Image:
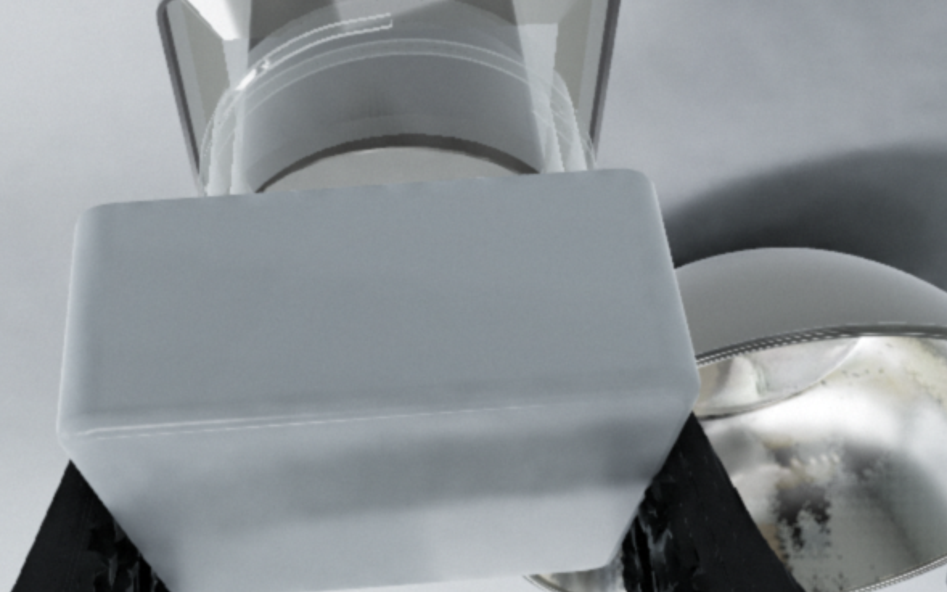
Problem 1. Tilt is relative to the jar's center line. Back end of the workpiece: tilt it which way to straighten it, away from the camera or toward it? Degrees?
Toward the camera, 10°
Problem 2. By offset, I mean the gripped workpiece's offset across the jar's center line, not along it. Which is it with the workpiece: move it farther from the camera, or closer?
Move it farther from the camera, 2.6 mm.
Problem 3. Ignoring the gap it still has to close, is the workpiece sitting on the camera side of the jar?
Yes
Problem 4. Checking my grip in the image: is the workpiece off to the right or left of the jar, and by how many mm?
Left, 3.9 mm
